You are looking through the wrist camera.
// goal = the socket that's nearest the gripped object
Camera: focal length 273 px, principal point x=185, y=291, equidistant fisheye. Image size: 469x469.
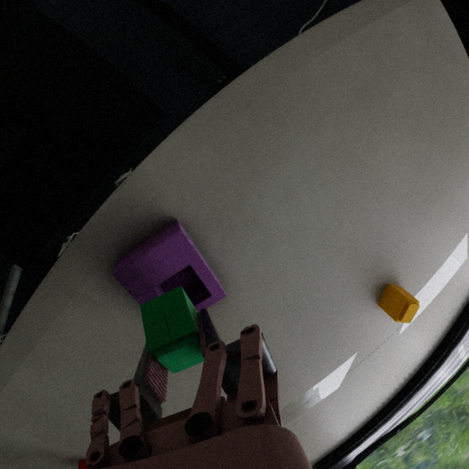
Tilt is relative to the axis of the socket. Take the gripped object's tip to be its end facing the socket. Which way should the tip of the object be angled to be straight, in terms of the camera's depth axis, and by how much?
Away from the camera, 15°

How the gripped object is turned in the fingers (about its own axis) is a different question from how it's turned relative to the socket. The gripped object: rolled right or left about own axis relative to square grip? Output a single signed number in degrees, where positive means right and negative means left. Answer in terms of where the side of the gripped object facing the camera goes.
1

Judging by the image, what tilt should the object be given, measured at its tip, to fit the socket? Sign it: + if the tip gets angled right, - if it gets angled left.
5°

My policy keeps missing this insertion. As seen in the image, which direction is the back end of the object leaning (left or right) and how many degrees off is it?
Right, 5 degrees

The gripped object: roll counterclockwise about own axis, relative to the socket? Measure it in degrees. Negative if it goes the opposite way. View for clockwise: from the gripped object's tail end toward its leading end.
-8

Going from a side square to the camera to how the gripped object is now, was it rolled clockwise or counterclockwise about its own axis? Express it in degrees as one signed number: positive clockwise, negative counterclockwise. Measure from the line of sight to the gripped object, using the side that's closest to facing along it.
-15
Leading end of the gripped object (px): x=169, y=308
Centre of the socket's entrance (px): x=183, y=292
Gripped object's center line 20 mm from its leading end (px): x=175, y=330
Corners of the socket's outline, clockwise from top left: x=153, y=288, x=189, y=264, x=212, y=295, x=177, y=316
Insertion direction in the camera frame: [-0.12, -0.50, 0.86]
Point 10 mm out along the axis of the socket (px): x=184, y=298
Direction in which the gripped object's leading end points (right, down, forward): [-0.24, -0.69, 0.69]
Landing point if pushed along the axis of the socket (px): x=167, y=294
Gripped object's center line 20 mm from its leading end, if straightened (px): x=171, y=325
